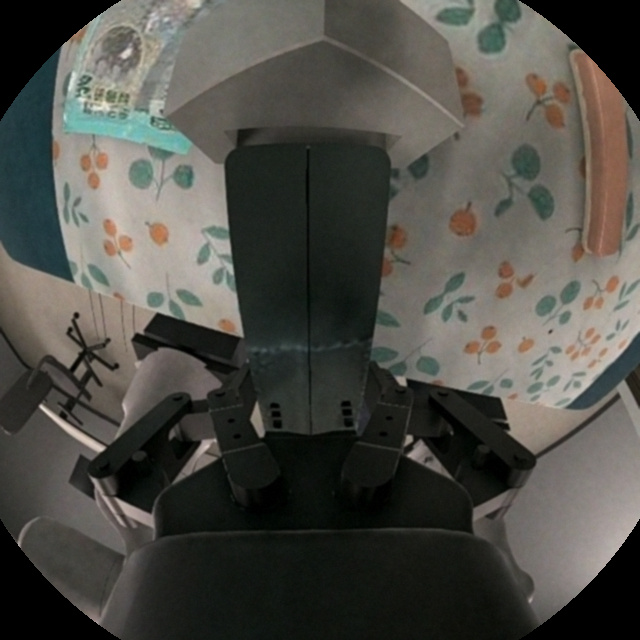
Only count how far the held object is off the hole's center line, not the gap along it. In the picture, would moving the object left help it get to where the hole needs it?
No
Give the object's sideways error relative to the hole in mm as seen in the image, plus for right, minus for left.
-2 mm
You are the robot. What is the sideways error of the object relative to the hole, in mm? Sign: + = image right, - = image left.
-2 mm
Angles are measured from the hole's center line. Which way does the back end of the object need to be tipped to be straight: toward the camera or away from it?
The back end needs to be tipped toward the camera.
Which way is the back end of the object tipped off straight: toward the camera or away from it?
The back end is tipped away from the camera.
